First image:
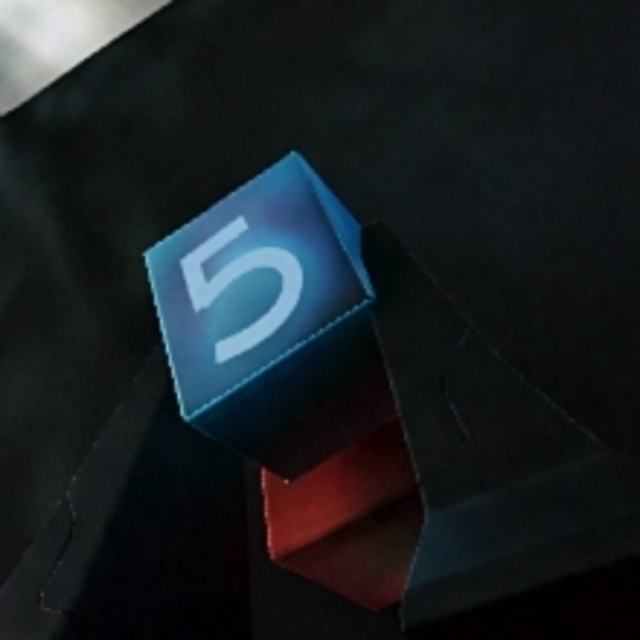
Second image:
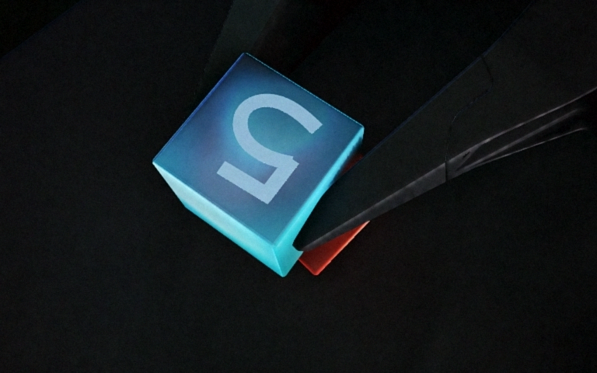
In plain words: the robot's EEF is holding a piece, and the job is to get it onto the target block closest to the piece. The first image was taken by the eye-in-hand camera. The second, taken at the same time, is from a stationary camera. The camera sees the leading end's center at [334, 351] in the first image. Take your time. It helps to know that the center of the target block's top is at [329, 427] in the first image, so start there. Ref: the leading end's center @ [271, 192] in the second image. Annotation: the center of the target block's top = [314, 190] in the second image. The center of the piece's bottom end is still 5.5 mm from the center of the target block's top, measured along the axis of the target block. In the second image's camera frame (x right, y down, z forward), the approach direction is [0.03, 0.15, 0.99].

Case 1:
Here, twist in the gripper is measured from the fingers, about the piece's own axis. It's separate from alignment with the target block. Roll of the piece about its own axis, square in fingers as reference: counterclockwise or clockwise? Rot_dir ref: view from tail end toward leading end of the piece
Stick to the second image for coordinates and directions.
Counterclockwise

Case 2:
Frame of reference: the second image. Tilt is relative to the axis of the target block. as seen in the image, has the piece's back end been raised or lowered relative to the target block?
it's been raised.

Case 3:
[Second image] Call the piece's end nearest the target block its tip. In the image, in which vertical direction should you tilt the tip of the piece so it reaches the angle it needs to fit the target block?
Up

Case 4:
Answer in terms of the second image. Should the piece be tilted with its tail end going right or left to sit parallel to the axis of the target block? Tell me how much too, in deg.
1 deg right

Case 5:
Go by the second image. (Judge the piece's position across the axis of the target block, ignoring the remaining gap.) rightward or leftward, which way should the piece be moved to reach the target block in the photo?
rightward

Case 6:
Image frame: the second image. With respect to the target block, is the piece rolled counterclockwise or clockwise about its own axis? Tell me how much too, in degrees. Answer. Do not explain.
9 deg counterclockwise

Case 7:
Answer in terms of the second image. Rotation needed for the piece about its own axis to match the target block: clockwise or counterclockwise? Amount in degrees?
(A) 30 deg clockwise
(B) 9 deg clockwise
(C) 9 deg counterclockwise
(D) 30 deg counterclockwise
B

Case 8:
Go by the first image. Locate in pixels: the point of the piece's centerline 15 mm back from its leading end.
[292, 314]

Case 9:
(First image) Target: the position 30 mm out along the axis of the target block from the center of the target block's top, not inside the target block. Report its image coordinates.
[210, 346]

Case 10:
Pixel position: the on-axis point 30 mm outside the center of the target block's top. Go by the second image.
[313, 169]

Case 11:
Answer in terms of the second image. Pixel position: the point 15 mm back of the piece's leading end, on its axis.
[265, 170]

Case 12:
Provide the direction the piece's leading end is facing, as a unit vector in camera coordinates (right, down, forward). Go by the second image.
[0.04, 0.33, 0.94]

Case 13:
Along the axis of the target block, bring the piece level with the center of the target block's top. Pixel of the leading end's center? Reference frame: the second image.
[272, 195]

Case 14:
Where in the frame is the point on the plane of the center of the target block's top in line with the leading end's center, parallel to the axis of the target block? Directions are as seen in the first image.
[352, 365]

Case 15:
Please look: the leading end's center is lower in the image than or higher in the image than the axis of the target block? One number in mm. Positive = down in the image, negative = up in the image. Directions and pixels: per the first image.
-10.2
